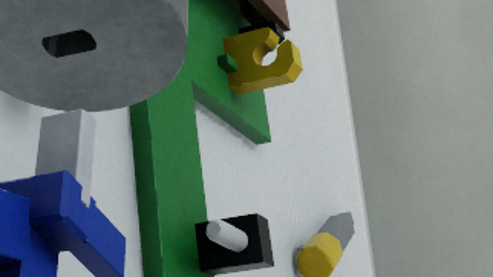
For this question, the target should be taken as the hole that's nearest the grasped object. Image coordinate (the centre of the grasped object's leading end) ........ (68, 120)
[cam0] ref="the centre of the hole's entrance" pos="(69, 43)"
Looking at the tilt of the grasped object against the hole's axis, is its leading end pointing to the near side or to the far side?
near side
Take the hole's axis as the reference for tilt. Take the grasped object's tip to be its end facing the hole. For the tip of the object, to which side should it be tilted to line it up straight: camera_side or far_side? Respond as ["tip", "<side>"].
["tip", "far_side"]
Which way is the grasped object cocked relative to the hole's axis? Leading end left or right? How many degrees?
left, 1 degree
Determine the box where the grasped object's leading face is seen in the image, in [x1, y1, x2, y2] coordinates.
[41, 108, 96, 132]
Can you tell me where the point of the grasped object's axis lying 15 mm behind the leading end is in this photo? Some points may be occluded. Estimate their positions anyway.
(61, 190)
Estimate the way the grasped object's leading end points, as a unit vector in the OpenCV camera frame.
[0.11, -0.76, 0.64]
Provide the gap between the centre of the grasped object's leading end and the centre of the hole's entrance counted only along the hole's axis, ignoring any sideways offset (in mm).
20.1 mm
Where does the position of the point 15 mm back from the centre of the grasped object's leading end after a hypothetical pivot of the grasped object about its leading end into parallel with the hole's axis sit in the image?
(59, 188)
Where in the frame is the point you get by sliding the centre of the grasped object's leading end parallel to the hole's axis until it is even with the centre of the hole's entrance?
(79, 40)
